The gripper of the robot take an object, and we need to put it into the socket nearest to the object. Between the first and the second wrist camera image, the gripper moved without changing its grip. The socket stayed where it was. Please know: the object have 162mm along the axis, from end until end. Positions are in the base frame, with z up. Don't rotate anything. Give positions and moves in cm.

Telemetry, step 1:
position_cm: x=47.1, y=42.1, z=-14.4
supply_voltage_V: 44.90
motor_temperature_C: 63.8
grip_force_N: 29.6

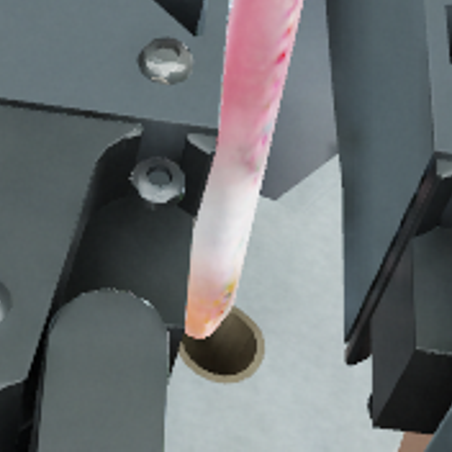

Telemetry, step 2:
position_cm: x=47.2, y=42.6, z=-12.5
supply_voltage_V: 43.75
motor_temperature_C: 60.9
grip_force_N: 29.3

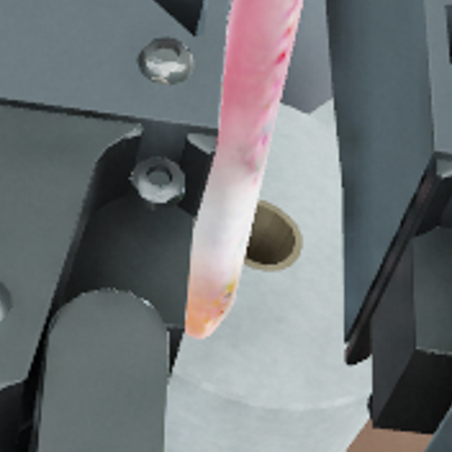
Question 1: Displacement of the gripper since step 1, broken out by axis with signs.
x=0.1, y=0.5, z=1.9
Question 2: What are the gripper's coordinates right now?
x=47.2, y=42.6, z=-12.5
